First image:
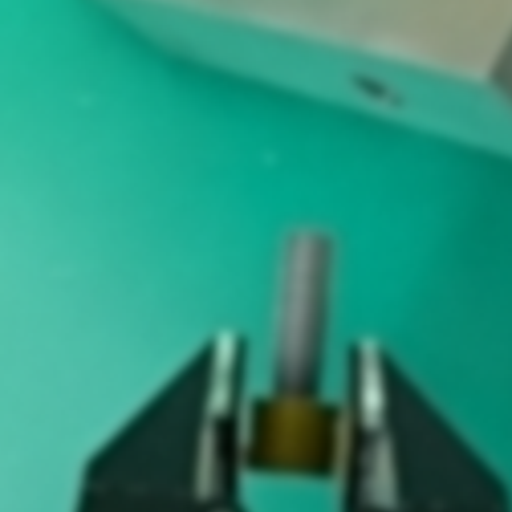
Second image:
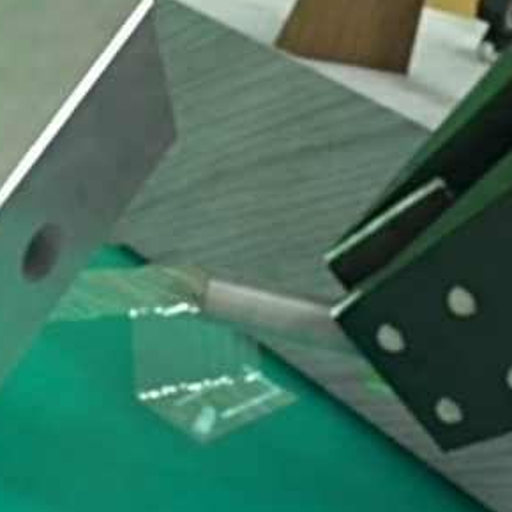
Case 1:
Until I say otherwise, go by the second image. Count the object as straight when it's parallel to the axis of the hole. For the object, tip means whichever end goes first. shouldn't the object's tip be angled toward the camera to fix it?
no

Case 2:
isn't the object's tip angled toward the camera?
yes

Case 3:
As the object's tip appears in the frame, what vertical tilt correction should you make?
Tip tilted up

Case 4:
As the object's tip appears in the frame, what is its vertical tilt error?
Tip tilted down

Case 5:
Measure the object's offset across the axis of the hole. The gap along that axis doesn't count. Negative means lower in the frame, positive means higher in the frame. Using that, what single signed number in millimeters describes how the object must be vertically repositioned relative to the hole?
-6 mm

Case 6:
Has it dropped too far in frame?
No
